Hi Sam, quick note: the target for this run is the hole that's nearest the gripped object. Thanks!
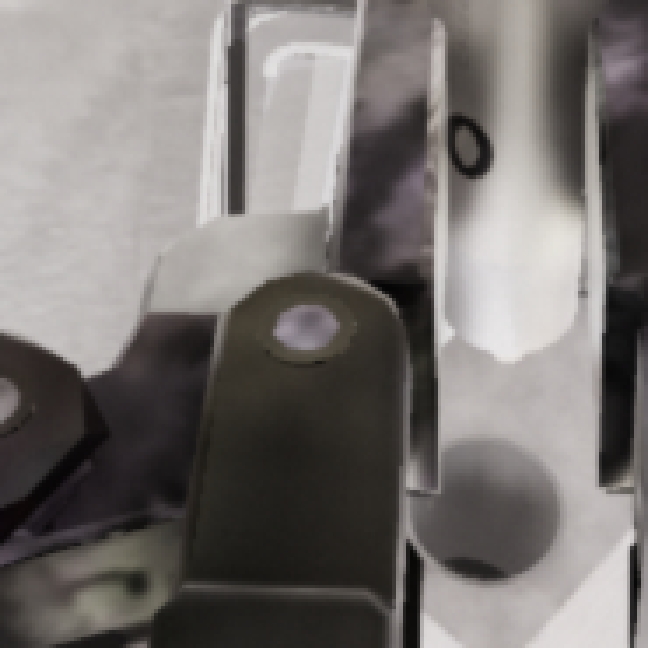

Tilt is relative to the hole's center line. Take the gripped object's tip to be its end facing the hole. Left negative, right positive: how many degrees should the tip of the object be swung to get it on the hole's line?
-5°
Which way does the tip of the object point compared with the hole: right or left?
Right
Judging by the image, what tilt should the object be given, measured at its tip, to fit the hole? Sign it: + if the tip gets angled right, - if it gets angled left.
-5°
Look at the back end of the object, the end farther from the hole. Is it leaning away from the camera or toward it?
Away
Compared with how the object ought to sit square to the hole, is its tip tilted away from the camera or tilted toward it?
Toward it
